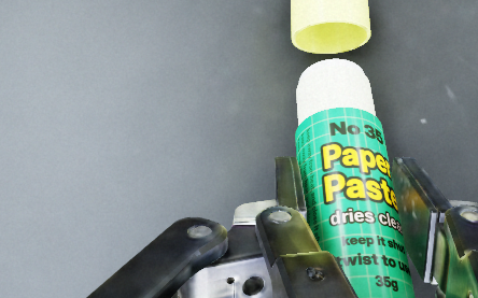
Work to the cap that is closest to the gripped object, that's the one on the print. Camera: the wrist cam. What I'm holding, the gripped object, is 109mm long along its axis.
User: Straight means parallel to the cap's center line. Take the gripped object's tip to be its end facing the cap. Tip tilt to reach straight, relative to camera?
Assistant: 21.4° toward the camera.
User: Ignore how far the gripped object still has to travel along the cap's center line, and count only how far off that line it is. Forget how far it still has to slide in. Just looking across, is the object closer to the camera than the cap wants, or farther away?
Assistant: closer
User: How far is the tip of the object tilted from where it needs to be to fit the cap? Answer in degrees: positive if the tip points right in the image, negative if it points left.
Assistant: -3.0°
